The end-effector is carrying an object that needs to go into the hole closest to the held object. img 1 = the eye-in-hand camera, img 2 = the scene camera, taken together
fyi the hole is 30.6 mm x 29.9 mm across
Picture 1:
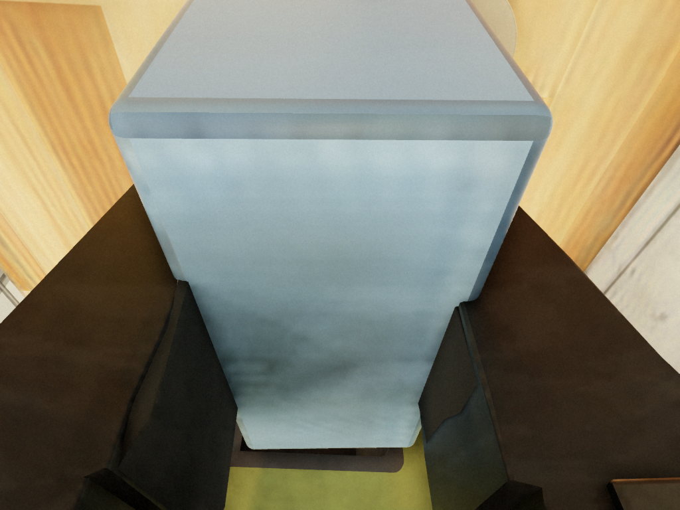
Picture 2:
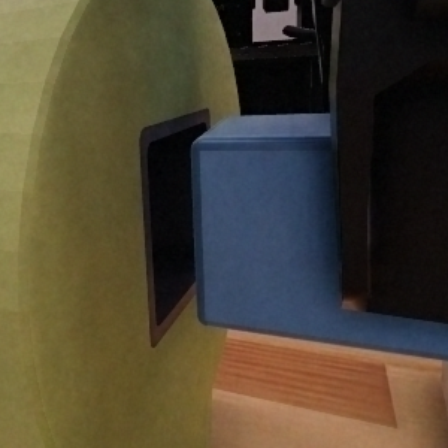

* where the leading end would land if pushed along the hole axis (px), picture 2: (177, 205)
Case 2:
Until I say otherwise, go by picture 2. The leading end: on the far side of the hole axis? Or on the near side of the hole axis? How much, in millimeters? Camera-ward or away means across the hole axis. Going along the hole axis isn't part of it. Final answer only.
3.8 mm to the near side
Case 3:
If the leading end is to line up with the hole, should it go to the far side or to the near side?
far side
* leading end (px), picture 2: (210, 208)
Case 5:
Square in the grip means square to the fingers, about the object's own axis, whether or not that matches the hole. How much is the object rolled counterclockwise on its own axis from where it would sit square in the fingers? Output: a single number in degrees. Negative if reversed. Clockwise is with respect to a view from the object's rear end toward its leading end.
-1
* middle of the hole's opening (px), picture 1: (311, 373)
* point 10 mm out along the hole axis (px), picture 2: (239, 217)
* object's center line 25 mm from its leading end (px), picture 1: (332, 289)
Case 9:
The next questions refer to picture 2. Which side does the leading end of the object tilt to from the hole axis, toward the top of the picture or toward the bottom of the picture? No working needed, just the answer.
down
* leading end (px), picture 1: (330, 371)
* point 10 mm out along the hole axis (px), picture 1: (315, 348)
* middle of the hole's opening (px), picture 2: (184, 213)
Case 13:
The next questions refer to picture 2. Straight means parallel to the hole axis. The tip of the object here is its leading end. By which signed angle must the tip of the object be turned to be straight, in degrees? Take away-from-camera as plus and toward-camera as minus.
+6°
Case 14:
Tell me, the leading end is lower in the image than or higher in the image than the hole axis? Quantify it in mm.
1.2 mm higher
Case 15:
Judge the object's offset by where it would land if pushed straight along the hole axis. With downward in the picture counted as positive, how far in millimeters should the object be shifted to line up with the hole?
+1.2 mm
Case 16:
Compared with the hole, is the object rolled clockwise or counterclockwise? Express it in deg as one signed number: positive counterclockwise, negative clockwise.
1
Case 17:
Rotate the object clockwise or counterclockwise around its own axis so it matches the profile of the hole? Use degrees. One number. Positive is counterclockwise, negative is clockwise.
-1
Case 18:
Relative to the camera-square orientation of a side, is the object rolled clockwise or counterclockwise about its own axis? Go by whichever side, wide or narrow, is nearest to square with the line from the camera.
counterclockwise
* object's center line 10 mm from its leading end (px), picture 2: (272, 212)
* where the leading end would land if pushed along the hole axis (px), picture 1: (327, 385)
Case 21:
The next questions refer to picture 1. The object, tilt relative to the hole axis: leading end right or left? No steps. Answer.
right
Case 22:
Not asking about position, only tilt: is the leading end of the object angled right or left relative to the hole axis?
right
